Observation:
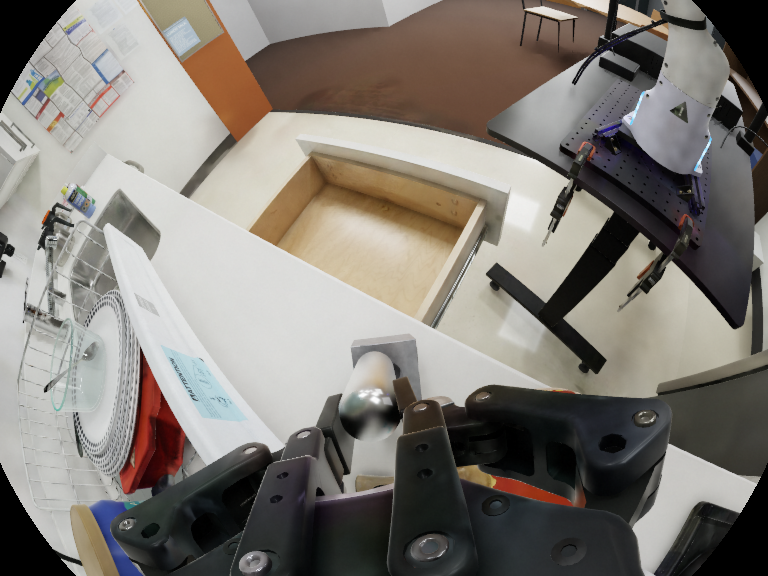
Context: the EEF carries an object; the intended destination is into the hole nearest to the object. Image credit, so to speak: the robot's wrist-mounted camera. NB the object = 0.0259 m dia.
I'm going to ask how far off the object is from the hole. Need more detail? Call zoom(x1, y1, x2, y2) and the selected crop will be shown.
zoom(310, 310, 440, 440)
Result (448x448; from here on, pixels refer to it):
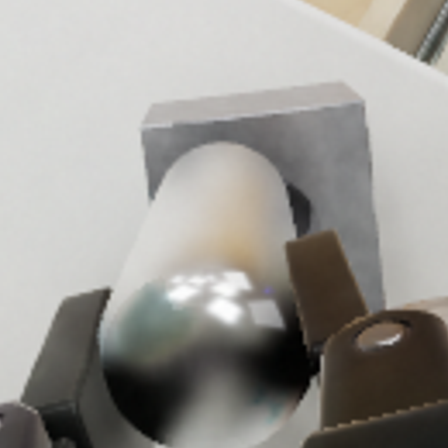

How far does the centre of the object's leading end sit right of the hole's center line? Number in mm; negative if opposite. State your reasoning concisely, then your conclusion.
Leading end at (223, 204), hole at (253, 239)
Gap along the axis ≈ 5.7 mm
Pushed straight in, it lands at (223, 198)
Its miss has a component of 30.7 px left
Scale that way ≈ 4.86 px/mm
Offset = 30.7 / 4.86 = 6.3 mm
=> -6.3

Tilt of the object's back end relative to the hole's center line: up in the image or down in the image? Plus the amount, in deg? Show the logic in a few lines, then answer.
Leading end at (223, 204)
50 mm back along its center line: (215, 273)
If it were straight, that would be at (224, 279)
The difference has a component of 6.5 px up in the image
At about 6.21 px/mm, that's 6.5 / 6.21 = 1.0 mm
Its back end leans asin(1.0 / 50) = 1° that way, so its leading end points down in the image
=> up, 1 deg

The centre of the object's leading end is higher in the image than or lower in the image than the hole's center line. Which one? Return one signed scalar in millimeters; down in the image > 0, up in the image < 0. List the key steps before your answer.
Leading end at (223, 204), hole at (253, 239)
Gap along the axis ≈ 5.7 mm
Pushed straight in, it lands at (223, 198)
Its miss has a component of 41.5 px up in the image
Scale that way ≈ 4.65 px/mm
Offset = 41.5 / 4.65 = 8.9 mm
=> -8.9

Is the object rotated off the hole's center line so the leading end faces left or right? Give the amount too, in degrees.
right, 2 deg

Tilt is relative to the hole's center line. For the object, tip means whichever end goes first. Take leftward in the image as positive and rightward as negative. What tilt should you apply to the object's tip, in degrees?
2°

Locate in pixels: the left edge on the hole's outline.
(185, 240)

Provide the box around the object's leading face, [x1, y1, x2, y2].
[159, 142, 287, 265]

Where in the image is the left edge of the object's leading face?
(158, 204)

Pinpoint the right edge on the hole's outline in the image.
(322, 238)

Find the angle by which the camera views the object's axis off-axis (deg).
12 deg

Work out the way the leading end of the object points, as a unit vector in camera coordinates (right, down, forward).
[-0.01, 0.07, 1.00]

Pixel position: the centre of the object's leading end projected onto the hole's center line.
(254, 247)
